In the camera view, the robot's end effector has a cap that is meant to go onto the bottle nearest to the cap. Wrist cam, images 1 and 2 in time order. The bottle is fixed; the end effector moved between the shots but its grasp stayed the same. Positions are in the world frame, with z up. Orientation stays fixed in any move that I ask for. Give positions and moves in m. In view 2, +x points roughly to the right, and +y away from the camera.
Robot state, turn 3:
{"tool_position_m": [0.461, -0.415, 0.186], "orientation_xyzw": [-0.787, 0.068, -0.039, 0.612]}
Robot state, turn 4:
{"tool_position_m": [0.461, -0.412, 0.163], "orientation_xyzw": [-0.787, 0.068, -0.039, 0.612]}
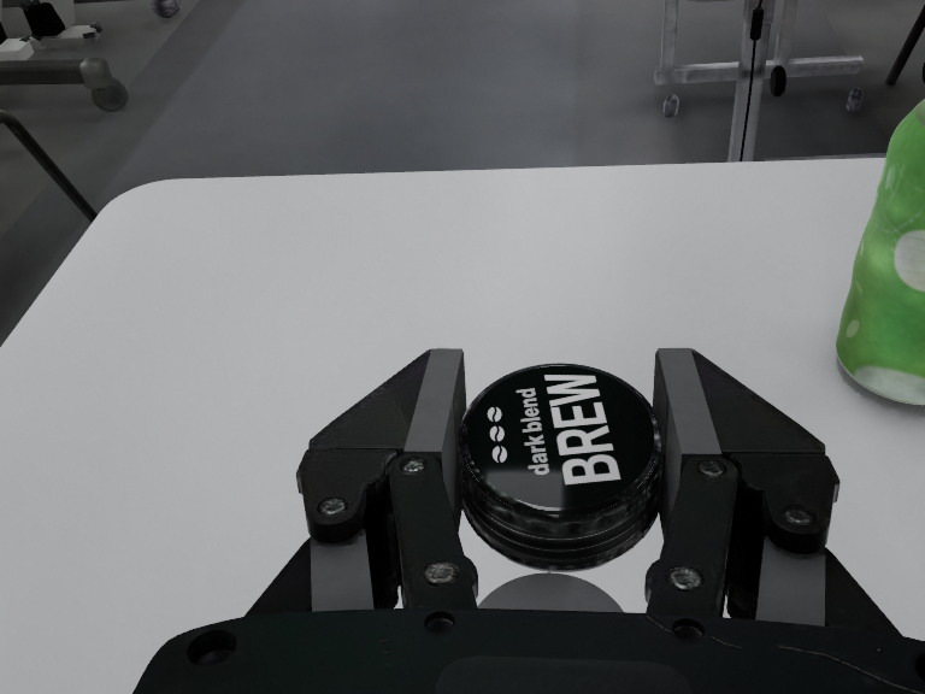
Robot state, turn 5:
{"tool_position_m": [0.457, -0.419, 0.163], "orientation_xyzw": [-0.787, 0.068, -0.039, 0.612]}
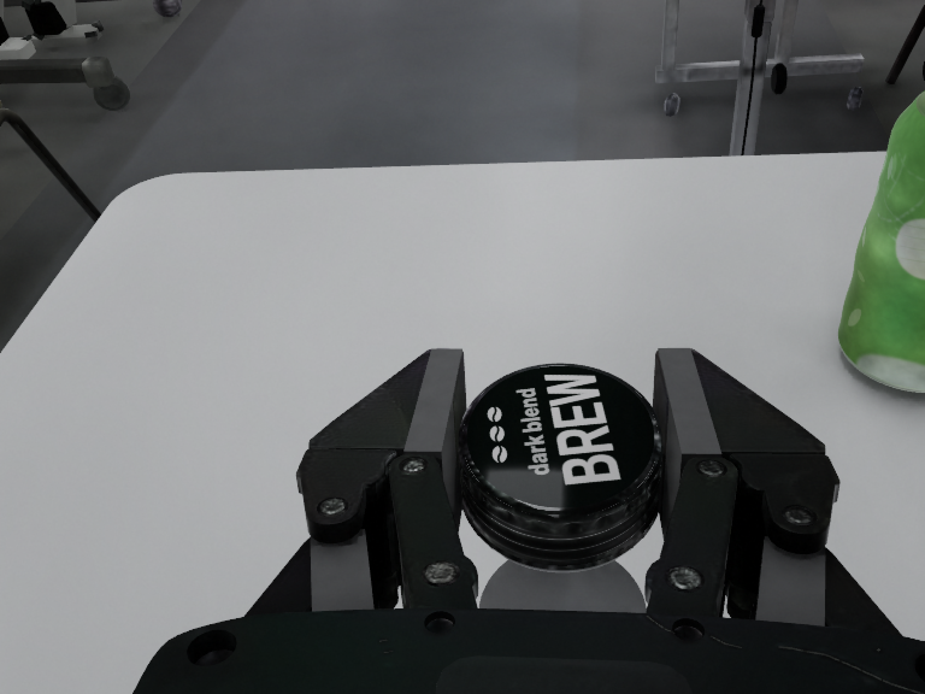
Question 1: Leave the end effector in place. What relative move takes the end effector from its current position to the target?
[0.000, 0.000, 0.000]
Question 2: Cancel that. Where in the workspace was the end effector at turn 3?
[0.461, -0.415, 0.186]
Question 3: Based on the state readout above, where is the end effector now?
[0.457, -0.419, 0.163]
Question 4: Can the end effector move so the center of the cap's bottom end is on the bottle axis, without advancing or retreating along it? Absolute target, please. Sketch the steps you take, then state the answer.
Now at [0.457, -0.419, 0.163]
Move by [-0.002, -0.012, 0.000]
x: 0.457 - 0.002 = 0.455
y: -0.419 - 0.012 = -0.431
z: 0.163 + 0.000 = 0.163
Answer: [0.455, -0.431, 0.163]
